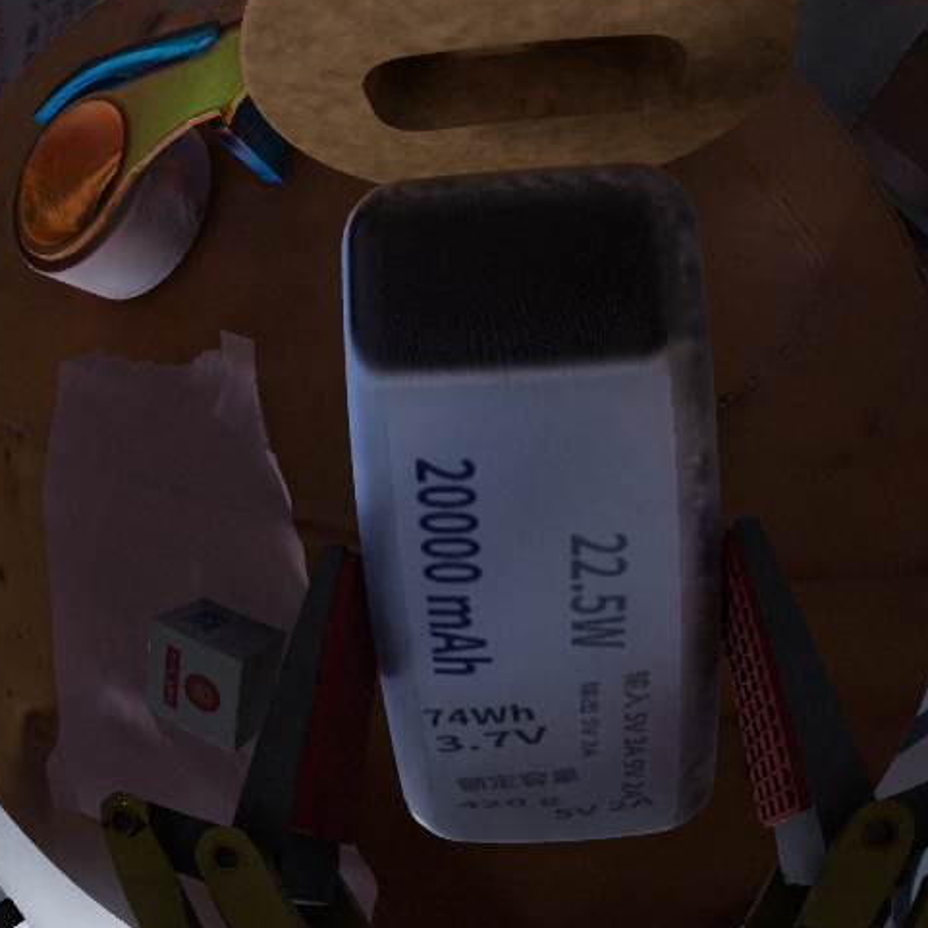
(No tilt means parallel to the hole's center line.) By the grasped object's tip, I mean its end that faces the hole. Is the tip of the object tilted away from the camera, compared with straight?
No
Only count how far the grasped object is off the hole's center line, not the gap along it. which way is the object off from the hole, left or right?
left
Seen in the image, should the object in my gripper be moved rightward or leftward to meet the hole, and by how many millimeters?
Rightward, 4.4 mm
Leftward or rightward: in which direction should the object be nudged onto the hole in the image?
Rightward
